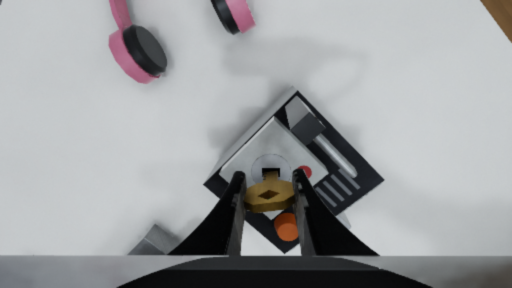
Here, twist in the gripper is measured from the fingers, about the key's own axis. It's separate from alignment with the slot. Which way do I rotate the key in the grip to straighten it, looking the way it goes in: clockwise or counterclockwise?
clockwise

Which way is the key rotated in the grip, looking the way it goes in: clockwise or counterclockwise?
counterclockwise

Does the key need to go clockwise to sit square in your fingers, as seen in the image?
Yes

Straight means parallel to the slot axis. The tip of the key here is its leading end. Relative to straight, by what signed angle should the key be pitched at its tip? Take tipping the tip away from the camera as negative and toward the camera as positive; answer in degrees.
+6°

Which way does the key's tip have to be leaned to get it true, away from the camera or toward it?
Toward

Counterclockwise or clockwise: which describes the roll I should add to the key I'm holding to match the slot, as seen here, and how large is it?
Clockwise, 8°.
